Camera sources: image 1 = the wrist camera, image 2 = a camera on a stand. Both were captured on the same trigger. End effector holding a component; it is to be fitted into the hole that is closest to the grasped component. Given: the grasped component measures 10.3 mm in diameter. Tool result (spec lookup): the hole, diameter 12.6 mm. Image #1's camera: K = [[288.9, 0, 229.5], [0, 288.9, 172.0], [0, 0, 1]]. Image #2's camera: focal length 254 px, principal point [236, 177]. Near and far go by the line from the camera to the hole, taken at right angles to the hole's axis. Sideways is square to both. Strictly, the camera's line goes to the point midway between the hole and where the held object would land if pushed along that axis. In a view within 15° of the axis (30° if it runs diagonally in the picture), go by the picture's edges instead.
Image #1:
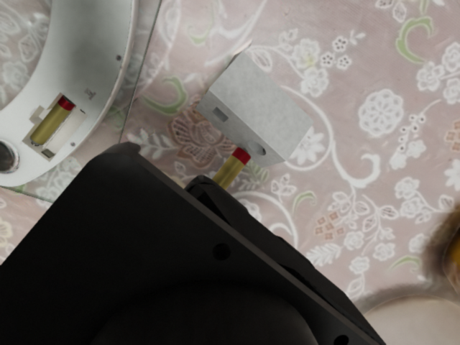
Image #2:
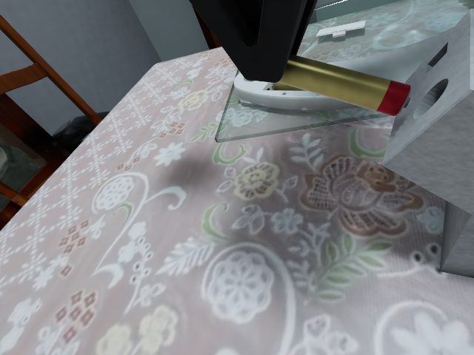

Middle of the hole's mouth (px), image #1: [256, 147]
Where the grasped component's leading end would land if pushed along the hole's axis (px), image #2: [416, 107]
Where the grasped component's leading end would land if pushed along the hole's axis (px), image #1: [248, 146]
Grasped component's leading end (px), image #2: [407, 102]
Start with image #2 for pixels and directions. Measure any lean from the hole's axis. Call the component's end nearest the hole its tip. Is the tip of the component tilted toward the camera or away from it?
toward
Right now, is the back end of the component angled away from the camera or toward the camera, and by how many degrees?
Away from the camera, 4 degrees
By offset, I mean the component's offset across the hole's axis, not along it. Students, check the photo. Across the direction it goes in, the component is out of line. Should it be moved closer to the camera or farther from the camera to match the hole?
Closer
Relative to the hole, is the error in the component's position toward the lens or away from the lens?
Away from the lens
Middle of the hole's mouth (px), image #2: [429, 99]
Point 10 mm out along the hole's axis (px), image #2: [398, 83]
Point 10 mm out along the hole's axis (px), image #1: [246, 160]
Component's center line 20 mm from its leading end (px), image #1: [224, 177]
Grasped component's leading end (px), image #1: [245, 150]
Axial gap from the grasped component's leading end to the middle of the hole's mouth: 3 mm
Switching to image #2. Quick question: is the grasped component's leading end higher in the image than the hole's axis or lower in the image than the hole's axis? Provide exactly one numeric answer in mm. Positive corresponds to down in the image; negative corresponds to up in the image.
4
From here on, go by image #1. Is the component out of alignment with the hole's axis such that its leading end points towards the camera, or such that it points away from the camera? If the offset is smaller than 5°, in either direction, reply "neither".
Towards
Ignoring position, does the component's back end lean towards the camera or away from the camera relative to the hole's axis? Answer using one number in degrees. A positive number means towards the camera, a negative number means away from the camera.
-12
